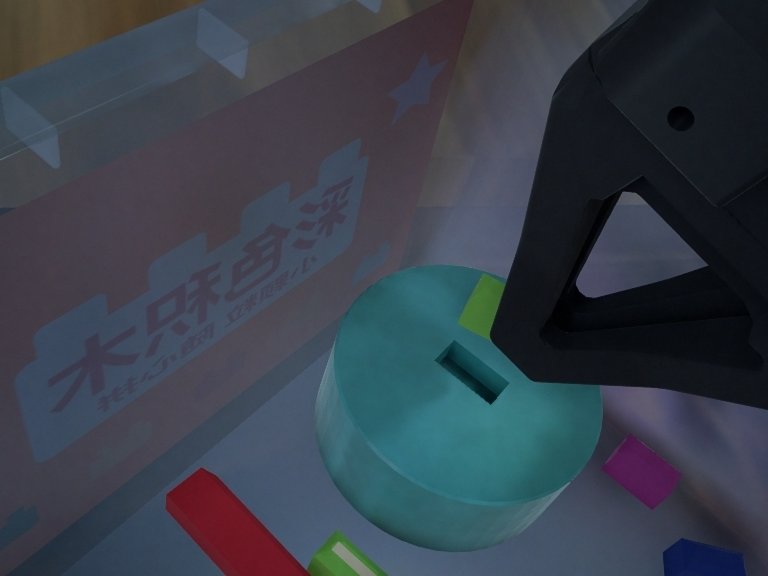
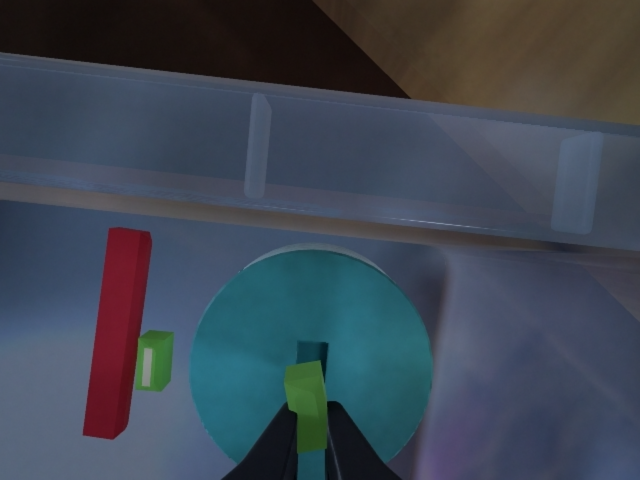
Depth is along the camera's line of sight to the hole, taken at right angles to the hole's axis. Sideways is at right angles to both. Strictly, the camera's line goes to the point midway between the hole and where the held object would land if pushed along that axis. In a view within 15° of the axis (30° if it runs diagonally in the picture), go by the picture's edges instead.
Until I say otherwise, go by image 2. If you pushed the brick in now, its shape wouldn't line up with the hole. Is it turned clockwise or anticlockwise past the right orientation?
It's turned anticlockwise past it.
